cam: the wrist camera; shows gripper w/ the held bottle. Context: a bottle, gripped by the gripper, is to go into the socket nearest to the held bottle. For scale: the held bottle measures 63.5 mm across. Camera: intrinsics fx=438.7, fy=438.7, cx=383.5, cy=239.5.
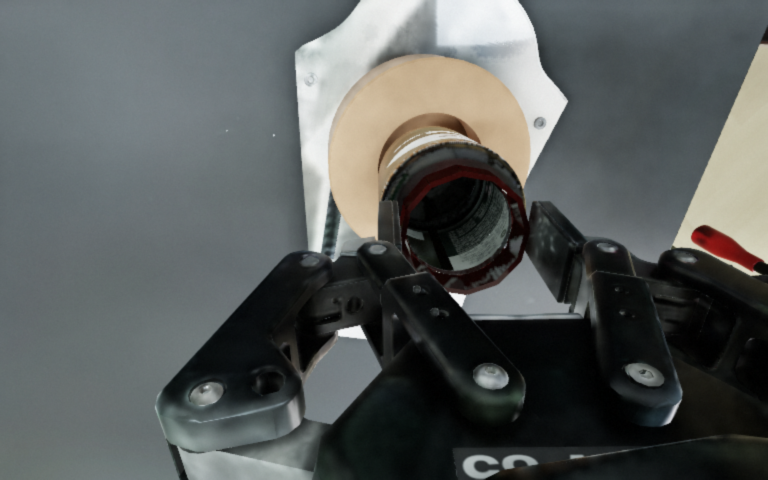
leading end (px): [429, 178]
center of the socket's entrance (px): [431, 168]
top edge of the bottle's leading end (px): [431, 128]
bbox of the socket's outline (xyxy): [378, 112, 484, 218]
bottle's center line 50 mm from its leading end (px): [441, 197]
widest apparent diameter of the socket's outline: 110 px
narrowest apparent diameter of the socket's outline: 101 px
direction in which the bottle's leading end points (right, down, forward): [-0.02, -0.32, 0.95]
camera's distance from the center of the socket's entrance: 27.9 cm
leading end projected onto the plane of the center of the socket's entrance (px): [427, 175]
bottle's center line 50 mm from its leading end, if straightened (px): [450, 207]
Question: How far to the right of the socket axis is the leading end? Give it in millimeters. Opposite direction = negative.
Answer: -2.5
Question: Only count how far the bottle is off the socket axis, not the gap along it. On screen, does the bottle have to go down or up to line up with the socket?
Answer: Up
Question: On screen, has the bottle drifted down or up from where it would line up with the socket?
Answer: Down
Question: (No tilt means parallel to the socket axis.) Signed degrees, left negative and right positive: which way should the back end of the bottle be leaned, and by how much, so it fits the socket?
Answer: +6°
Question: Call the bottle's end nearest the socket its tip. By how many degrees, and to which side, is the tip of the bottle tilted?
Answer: 6° to the right
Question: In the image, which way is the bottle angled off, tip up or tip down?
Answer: Tip down
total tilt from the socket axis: 9 deg
